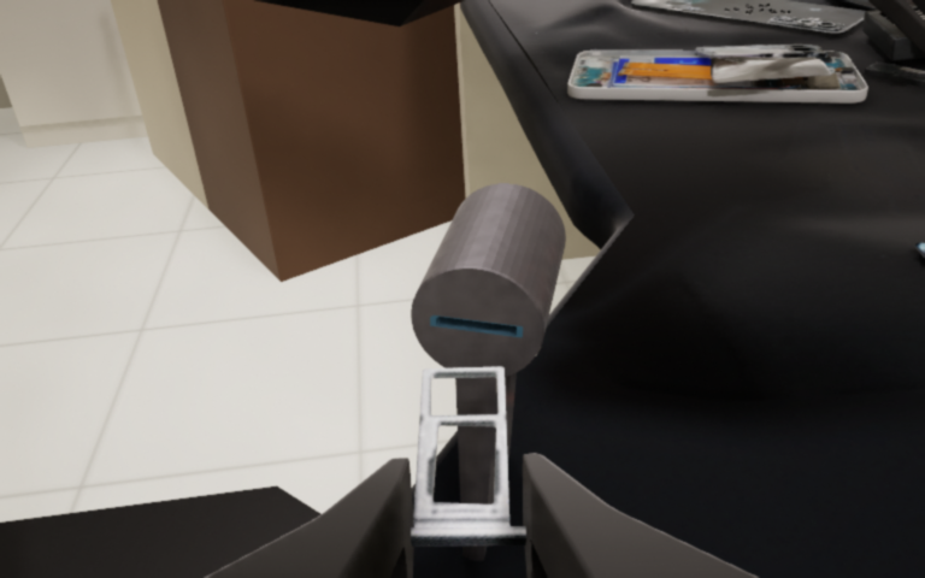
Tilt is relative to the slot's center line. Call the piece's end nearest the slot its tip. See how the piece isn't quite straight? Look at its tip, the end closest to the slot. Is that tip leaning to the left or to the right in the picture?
Left

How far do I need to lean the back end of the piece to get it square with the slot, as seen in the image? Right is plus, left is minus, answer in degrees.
-15.9°

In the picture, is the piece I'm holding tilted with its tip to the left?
Yes

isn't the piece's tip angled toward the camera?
yes

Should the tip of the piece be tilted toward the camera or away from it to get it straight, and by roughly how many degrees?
Away from the camera, 12.6°
